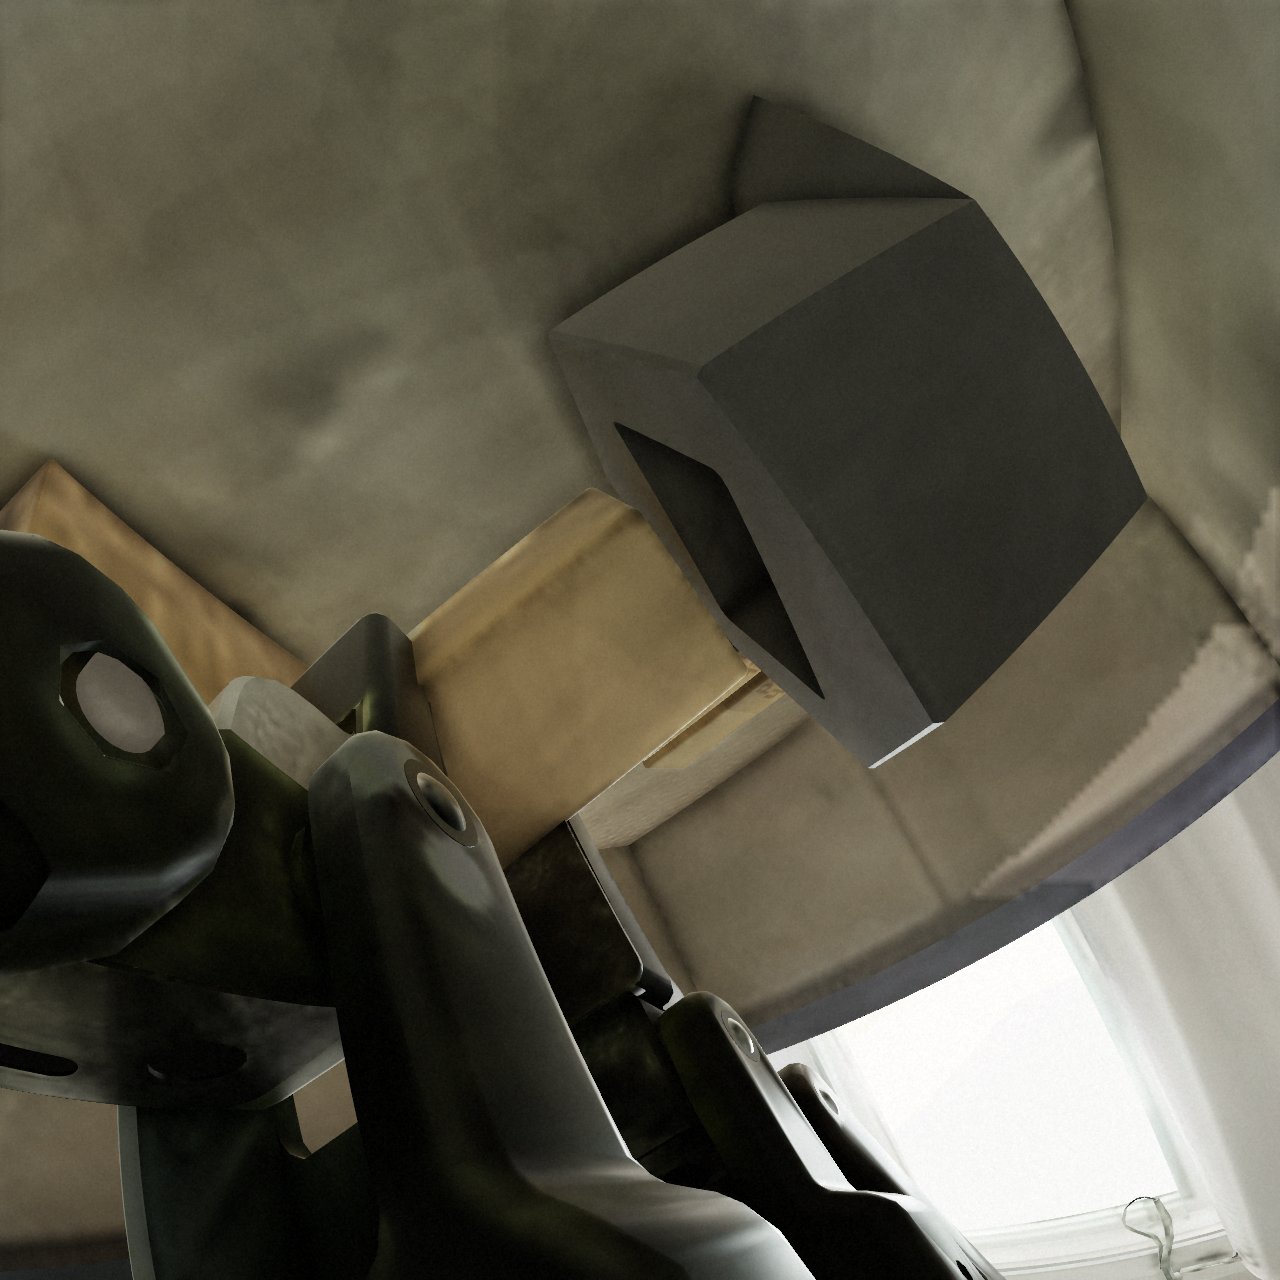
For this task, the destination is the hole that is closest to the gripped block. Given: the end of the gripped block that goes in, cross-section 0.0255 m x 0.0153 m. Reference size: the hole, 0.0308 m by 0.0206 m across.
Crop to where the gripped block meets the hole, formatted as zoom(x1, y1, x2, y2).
zoom(360, 230, 1020, 890)
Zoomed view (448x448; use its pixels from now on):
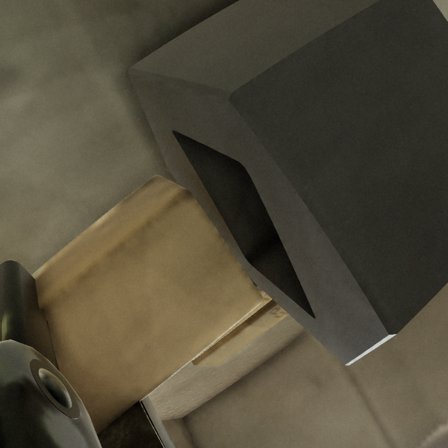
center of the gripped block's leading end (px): (211, 235)
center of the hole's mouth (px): (246, 225)
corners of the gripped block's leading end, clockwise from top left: (155, 170), (189, 187), (267, 301), (227, 269)
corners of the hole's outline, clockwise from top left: (168, 127), (244, 164), (317, 321), (247, 261)
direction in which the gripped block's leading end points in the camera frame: [0.76, -0.65, 0.06]
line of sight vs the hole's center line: 77 deg
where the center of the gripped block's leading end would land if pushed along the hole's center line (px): (227, 223)
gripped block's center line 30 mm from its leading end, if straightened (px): (72, 346)
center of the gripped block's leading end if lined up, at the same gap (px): (228, 239)
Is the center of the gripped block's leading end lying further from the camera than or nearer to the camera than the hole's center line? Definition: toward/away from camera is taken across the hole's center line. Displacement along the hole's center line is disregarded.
further
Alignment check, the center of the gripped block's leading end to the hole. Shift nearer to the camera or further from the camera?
nearer
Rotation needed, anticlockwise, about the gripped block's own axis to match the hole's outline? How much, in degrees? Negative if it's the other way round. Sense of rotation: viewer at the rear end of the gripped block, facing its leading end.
-8
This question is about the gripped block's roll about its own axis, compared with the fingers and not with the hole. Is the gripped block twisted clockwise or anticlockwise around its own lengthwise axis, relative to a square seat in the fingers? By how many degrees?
anticlockwise, 2 deg
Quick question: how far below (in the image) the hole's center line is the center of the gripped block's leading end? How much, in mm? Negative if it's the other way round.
-2.2
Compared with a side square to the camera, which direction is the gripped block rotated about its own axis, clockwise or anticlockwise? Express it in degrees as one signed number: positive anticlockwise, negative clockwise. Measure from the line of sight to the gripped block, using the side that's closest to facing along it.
-30
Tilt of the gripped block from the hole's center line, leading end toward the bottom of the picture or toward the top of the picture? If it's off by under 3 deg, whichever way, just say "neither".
neither
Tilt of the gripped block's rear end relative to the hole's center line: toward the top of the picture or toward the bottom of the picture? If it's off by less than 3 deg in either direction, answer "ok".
ok
